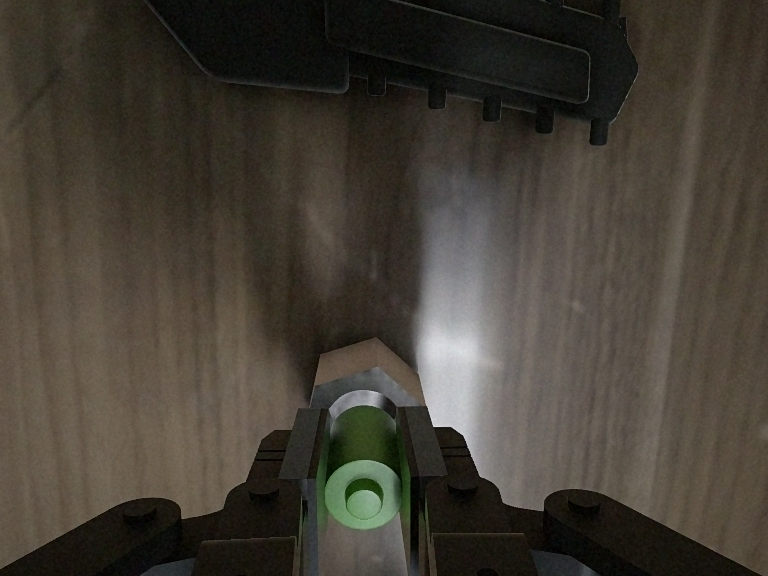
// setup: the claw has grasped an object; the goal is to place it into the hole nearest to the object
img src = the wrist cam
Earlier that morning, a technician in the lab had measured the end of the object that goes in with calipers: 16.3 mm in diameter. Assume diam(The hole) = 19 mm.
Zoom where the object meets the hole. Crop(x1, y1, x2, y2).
crop(280, 310, 490, 520)
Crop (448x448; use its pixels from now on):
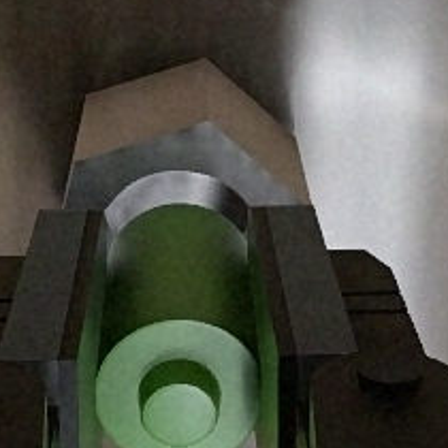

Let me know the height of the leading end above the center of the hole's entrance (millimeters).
4

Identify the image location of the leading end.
(179, 268)

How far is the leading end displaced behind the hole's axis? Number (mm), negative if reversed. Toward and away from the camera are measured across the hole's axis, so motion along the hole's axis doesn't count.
0

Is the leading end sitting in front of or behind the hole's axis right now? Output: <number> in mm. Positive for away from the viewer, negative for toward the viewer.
0

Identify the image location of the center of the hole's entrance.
(178, 250)

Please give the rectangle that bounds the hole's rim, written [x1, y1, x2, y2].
[94, 170, 262, 327]

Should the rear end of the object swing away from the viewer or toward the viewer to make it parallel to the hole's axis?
Toward

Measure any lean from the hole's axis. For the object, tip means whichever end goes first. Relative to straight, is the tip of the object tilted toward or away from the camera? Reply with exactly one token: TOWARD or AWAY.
TOWARD

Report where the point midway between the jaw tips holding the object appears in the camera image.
(178, 322)

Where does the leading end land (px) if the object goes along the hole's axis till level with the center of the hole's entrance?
(179, 253)
